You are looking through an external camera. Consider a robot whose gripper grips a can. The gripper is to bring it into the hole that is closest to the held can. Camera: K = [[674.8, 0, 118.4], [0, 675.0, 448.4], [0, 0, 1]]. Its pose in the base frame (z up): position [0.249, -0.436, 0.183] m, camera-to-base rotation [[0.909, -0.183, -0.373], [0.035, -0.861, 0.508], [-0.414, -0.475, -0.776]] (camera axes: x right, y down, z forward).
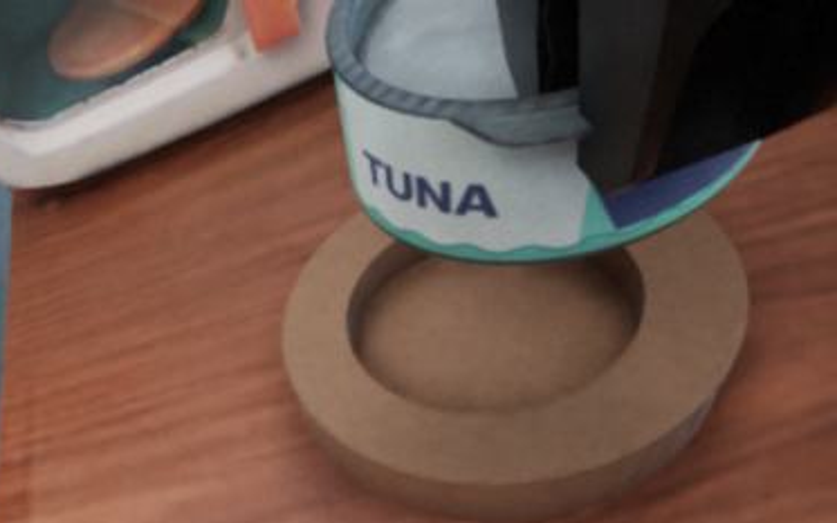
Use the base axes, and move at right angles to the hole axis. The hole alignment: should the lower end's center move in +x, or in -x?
-x
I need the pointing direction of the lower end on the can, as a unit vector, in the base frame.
[0.00, 0.00, -1.00]
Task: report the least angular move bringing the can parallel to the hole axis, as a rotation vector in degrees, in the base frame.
[0, 0, 0]
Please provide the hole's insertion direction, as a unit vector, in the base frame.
[0.00, 0.00, -1.00]
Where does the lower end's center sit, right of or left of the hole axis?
Right
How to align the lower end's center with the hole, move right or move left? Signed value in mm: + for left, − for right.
8.8
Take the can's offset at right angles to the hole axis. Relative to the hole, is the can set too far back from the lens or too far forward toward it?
Too far forward toward the lens, 7.0 mm.
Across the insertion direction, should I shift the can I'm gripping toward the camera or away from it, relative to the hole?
I should shift it away from the camera.
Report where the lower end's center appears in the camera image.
[534, 135]
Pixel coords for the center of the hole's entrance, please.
[482, 302]
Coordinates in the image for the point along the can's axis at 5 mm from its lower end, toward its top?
[536, 112]
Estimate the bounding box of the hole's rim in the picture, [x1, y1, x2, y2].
[346, 204, 644, 413]
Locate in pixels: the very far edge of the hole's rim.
[487, 206]
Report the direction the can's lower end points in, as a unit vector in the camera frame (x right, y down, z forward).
[0.41, 0.47, 0.78]
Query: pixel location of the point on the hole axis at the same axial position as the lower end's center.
[483, 119]
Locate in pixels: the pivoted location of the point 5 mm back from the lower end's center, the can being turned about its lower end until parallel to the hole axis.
[536, 112]
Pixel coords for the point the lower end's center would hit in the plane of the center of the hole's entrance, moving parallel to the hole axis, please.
[520, 321]
